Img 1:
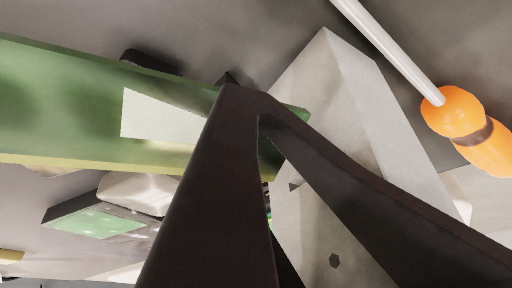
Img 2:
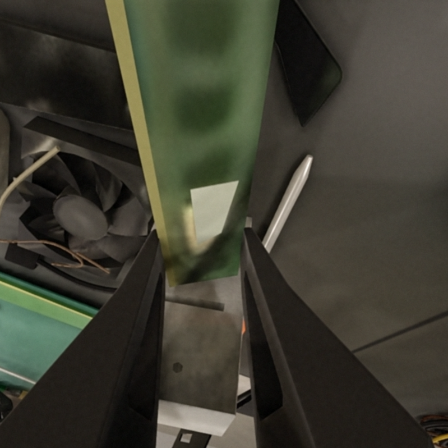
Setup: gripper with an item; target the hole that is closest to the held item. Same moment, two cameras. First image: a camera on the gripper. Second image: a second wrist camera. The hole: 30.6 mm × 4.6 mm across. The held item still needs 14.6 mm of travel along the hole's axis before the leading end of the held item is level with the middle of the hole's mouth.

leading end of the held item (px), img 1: (288, 147)
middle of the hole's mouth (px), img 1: (314, 171)
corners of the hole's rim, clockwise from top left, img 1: (288, 182), (343, 145), (346, 156), (289, 192)
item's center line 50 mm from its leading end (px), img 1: (132, 123)
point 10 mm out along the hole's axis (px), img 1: (293, 164)
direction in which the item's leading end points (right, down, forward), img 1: [0.88, 0.13, 0.46]
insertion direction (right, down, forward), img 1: [0.84, 0.27, 0.46]
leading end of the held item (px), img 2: (203, 277)
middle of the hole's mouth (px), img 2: (191, 301)
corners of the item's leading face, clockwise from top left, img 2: (168, 279), (235, 268), (237, 275), (169, 287)
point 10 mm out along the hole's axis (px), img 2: (192, 289)
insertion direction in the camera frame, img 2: [-0.07, 0.62, 0.78]
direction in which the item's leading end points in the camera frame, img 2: [0.04, 0.54, 0.84]
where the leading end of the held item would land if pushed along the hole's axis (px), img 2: (200, 296)
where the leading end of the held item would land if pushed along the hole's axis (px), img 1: (318, 158)
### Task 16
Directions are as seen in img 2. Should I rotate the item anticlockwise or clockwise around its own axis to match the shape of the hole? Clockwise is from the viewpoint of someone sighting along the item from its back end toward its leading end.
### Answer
clockwise
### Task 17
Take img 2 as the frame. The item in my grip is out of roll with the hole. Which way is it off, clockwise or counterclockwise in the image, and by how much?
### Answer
Counterclockwise, by 20°.
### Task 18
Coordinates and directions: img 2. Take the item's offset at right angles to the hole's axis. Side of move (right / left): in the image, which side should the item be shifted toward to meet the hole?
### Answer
Left
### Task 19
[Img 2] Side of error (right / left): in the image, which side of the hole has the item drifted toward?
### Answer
Right
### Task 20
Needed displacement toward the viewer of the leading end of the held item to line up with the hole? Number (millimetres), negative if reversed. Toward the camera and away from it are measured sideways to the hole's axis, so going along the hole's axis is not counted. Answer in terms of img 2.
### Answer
3.7
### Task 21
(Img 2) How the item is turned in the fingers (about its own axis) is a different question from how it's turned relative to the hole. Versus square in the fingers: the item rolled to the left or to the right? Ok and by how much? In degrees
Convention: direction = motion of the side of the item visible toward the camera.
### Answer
right, 10°
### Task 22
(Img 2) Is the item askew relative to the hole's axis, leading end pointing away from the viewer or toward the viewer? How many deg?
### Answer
away, 6°
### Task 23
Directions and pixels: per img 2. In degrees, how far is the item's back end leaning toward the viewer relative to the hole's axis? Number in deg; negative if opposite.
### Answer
6
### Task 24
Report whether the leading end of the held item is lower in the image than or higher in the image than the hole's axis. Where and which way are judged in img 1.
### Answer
higher
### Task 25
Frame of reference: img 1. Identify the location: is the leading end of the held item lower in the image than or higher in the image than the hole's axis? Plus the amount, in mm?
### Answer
higher, 5.3 mm
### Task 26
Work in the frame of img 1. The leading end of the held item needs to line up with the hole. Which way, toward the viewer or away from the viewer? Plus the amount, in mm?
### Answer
away, 0.1 mm
